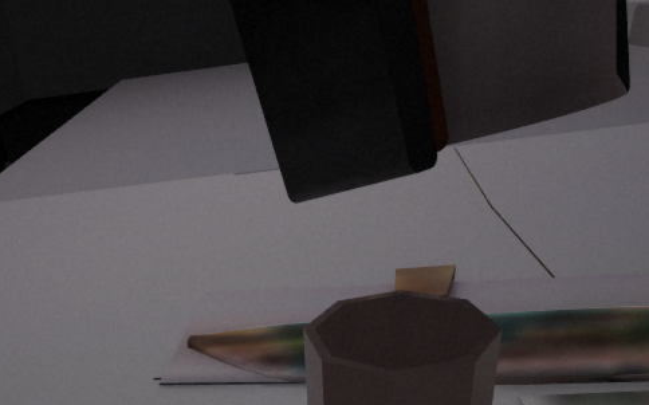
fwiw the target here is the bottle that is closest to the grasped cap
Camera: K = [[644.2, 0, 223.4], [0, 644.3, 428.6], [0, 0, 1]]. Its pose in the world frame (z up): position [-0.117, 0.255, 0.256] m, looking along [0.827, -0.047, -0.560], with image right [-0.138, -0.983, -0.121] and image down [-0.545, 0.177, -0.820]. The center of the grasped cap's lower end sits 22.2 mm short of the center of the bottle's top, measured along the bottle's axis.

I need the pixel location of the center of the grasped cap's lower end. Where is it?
[461, 130]

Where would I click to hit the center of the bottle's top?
[399, 328]

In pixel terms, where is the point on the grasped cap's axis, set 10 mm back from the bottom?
[452, 29]

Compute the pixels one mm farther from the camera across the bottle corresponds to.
3.5

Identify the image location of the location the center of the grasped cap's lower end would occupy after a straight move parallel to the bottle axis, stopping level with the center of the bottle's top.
[446, 313]

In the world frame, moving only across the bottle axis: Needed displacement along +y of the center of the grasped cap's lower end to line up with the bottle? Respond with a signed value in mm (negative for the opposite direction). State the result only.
7.0

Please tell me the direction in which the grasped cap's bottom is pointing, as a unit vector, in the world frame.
[-0.19, -0.10, -0.98]

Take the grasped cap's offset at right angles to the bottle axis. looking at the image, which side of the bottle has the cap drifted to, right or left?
right

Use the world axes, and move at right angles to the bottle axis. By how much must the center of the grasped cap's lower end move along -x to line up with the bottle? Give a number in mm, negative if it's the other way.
1.7

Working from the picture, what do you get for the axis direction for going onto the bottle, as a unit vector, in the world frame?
[0.00, 0.00, -1.00]

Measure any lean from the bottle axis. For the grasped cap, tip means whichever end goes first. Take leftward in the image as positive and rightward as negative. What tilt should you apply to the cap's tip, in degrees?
9°

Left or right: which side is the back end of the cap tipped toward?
Left

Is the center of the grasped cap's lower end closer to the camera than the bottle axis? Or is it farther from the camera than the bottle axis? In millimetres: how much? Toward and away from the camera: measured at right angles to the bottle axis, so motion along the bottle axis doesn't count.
4.4 mm farther

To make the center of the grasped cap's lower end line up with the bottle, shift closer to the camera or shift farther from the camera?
Closer

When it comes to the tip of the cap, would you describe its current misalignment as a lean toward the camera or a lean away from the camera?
Toward
